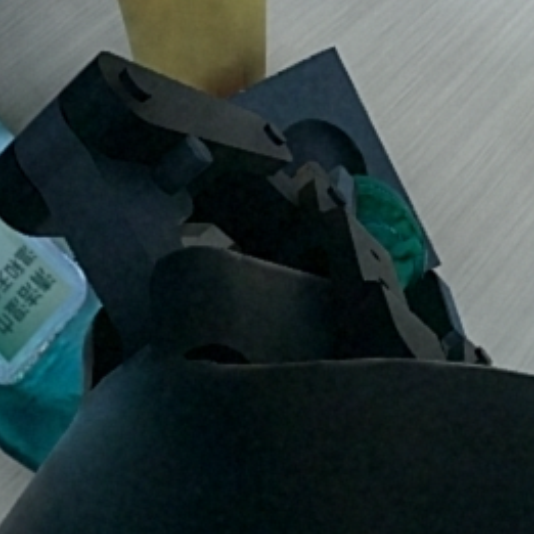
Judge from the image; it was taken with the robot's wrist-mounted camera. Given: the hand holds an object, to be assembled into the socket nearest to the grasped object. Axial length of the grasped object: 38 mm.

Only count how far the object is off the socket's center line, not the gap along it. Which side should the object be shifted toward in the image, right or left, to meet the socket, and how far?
Left, 11.4 mm

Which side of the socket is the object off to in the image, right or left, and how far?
Right, 11.4 mm

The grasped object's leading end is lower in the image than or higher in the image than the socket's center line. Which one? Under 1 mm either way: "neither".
Lower

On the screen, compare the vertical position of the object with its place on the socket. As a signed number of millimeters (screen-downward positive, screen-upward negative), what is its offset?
+12.6 mm
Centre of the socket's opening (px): [319, 172]
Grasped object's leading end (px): [366, 231]
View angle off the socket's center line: 10.1 deg

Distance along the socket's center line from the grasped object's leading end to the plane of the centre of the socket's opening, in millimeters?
Can't tell exactly from nearly end-on: about 18 to 41 mm. A look from the side would help.
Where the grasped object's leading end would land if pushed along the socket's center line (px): [352, 207]
